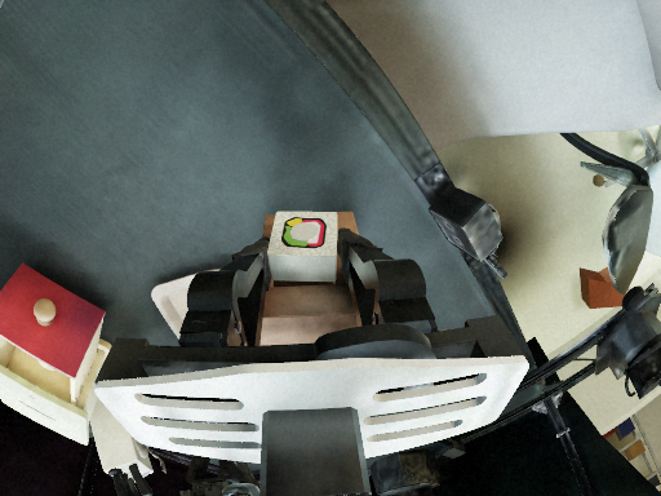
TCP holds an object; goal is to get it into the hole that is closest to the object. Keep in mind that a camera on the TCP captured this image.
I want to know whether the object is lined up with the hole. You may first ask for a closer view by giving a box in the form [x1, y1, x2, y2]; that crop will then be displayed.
[240, 180, 370, 310]
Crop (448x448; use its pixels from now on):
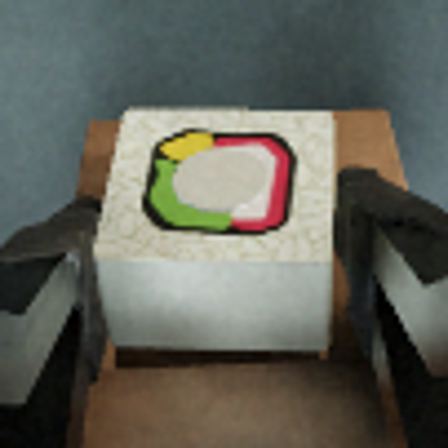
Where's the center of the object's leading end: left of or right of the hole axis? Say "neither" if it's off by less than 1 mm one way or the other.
right
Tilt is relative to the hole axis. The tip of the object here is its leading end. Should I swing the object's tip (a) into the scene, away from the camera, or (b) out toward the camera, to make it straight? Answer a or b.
b
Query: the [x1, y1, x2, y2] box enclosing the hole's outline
[99, 224, 328, 370]
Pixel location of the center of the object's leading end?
(225, 270)
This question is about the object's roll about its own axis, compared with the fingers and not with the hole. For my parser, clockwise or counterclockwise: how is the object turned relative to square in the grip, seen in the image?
clockwise
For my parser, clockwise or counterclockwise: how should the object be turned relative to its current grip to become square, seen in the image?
counterclockwise
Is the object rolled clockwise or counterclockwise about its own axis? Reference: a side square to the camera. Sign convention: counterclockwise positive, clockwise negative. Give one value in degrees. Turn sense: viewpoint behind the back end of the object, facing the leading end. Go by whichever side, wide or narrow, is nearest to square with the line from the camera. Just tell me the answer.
-7
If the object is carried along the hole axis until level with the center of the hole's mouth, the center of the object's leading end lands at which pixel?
(227, 291)
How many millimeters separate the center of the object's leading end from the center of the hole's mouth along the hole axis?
5 mm
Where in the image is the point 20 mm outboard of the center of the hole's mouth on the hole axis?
(206, 200)
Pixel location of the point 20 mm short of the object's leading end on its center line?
(220, 186)
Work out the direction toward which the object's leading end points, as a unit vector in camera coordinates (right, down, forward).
[-0.01, 0.72, 0.70]
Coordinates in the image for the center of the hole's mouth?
(212, 292)
